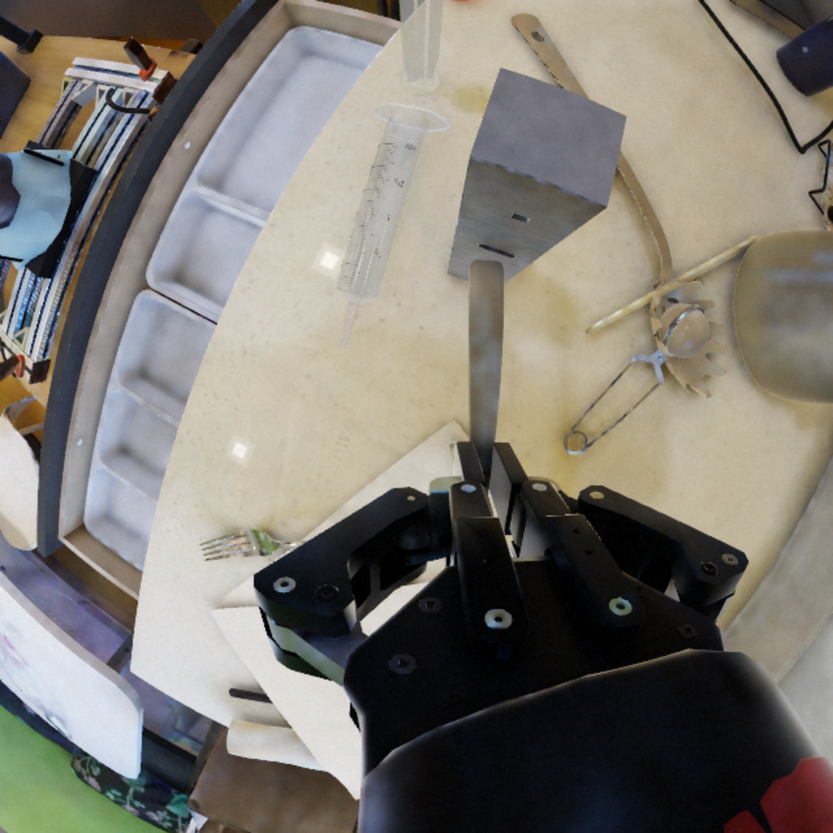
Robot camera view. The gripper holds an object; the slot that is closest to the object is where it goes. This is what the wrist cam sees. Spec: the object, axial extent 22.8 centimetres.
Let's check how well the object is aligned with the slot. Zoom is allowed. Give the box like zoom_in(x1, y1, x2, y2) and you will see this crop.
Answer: zoom_in(410, 210, 570, 370)
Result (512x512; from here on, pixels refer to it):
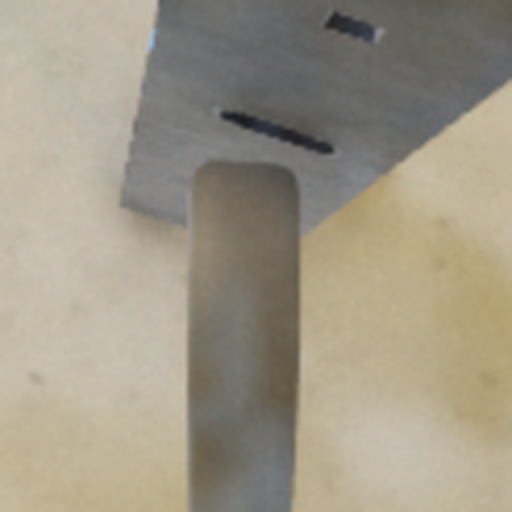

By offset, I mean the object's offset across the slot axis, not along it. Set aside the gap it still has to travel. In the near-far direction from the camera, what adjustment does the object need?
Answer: Move it farther from the camera.

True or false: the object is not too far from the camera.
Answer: True

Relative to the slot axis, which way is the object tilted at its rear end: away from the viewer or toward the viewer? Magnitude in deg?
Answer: Toward, 5°

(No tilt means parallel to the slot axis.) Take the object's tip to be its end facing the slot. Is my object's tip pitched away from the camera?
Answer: Yes.

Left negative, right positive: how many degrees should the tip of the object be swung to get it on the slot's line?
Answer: 16°

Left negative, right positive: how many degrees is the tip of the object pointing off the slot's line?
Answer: -16°
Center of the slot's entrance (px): (277, 132)
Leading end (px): (244, 162)
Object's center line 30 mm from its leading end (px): (242, 384)
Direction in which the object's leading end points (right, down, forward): [0.03, -1.00, -0.09]
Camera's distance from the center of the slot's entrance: 18.5 cm

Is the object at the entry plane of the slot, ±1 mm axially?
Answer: No
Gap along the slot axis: 7.4 mm
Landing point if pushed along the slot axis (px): (260, 111)
